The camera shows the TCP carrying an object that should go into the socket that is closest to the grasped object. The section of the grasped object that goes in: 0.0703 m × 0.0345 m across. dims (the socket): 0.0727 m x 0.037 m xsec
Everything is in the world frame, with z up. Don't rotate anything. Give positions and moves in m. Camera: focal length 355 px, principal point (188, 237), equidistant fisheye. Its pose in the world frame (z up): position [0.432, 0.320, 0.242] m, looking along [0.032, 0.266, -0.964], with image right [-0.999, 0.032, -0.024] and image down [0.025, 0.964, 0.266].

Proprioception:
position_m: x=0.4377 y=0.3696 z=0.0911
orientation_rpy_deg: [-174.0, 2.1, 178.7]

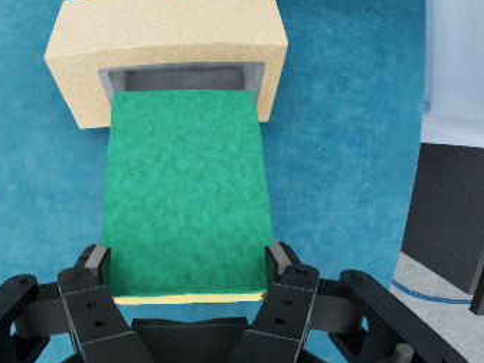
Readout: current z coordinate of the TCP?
0.0911

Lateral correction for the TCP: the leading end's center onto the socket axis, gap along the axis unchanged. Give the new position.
x=0.4375 y=0.3656 z=0.0973
